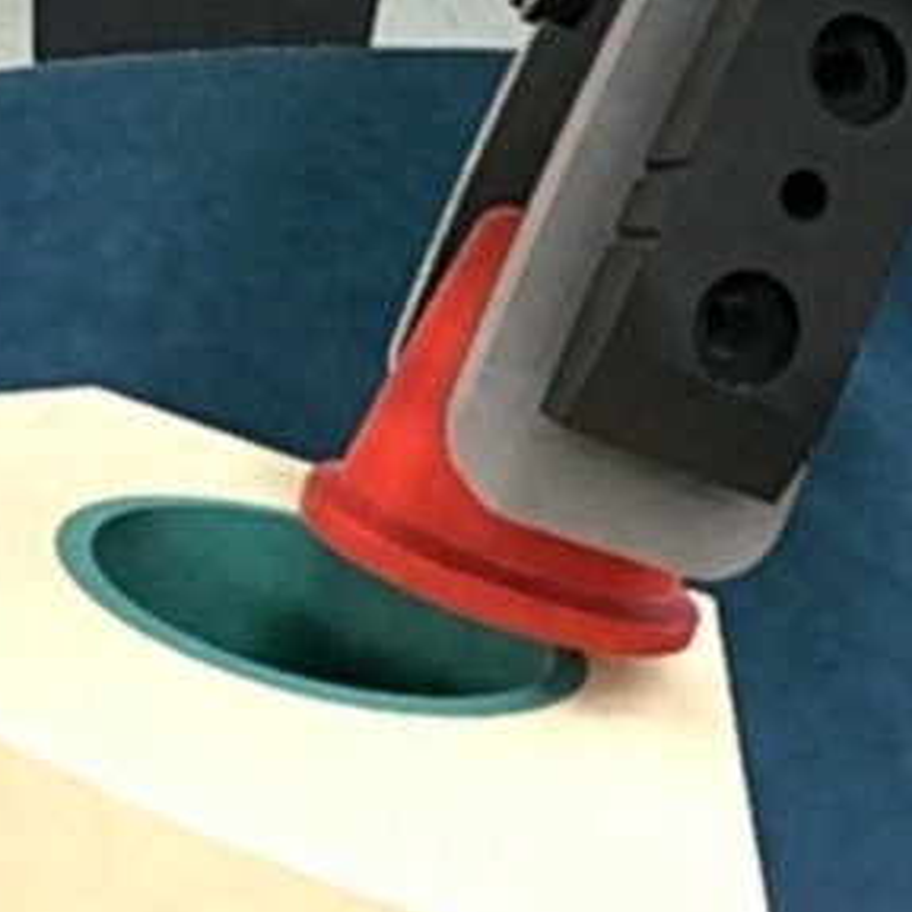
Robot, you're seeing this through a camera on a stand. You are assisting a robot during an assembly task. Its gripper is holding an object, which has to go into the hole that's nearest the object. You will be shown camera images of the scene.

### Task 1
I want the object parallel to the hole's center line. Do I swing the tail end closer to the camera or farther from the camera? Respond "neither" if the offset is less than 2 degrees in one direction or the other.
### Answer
neither

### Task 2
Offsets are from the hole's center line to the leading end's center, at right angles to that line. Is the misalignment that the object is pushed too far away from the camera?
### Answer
Yes

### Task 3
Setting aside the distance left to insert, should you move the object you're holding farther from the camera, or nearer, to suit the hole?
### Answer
Nearer

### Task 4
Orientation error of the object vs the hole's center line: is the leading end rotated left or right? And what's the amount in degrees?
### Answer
Left, 3 degrees

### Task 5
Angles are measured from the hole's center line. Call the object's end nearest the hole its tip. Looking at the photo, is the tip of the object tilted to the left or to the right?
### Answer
To the left.

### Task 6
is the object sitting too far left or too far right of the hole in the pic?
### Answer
too far right

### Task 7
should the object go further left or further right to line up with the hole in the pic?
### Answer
further left
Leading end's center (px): (496, 566)
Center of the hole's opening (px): (325, 587)
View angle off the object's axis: 77 degrees
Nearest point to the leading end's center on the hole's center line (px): (339, 530)
